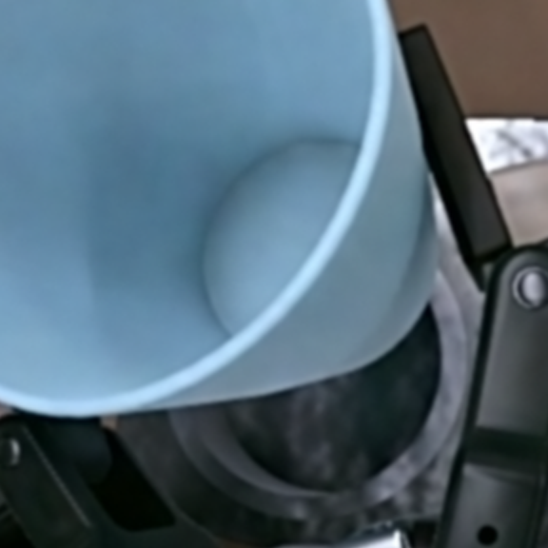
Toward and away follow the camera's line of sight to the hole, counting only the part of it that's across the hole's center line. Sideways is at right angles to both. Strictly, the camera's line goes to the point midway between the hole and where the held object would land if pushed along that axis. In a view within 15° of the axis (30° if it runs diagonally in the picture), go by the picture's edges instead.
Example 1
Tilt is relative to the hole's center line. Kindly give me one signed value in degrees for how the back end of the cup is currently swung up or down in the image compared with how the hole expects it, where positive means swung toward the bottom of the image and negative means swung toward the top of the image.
+3°
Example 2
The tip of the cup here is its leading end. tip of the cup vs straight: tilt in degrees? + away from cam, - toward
+2°
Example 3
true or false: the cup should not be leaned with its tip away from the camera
true
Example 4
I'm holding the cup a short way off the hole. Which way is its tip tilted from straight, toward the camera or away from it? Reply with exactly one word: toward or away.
away
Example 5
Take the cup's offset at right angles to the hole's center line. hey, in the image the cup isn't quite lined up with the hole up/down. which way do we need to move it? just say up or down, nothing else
down
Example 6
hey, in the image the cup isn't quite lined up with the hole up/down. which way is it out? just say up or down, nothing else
up
